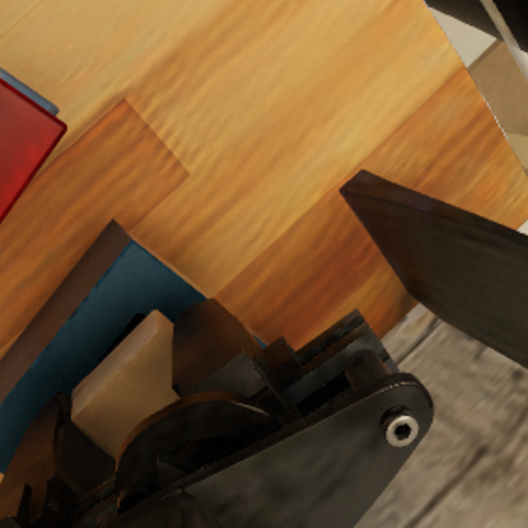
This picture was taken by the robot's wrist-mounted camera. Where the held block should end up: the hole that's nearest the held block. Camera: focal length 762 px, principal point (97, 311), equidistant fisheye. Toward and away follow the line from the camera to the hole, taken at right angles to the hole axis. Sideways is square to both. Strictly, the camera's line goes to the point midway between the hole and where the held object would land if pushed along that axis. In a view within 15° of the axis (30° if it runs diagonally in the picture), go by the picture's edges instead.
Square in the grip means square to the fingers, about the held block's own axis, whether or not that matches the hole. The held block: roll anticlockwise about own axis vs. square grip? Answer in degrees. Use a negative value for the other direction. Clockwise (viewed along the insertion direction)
+8.4
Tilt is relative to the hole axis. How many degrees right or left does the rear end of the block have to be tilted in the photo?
11.6° right.
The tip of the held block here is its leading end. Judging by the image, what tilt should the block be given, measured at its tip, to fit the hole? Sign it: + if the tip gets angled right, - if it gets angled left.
-11.6°
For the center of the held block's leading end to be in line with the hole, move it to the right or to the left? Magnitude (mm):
Left, 3 mm
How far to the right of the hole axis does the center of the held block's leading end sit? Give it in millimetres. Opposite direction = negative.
+3
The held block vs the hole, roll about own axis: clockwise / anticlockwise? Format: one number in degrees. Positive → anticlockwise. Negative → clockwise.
-2.4
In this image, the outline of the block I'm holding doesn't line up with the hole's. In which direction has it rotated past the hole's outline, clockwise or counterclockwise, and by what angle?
Clockwise, 2.4°.
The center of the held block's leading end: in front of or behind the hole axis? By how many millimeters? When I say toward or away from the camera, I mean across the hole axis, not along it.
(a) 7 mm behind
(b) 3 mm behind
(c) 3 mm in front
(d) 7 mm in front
c
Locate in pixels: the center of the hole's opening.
(146, 396)
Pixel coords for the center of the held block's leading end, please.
(157, 388)
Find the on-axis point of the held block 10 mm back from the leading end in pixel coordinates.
(159, 409)
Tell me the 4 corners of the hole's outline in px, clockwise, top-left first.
(138, 310), (232, 381), (152, 473), (56, 411)
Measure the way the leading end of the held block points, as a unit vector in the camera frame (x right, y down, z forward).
[0.03, -0.38, 0.92]
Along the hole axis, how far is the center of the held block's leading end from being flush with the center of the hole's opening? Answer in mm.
5 mm
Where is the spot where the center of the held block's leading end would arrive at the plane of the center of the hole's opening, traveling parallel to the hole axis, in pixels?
(152, 379)
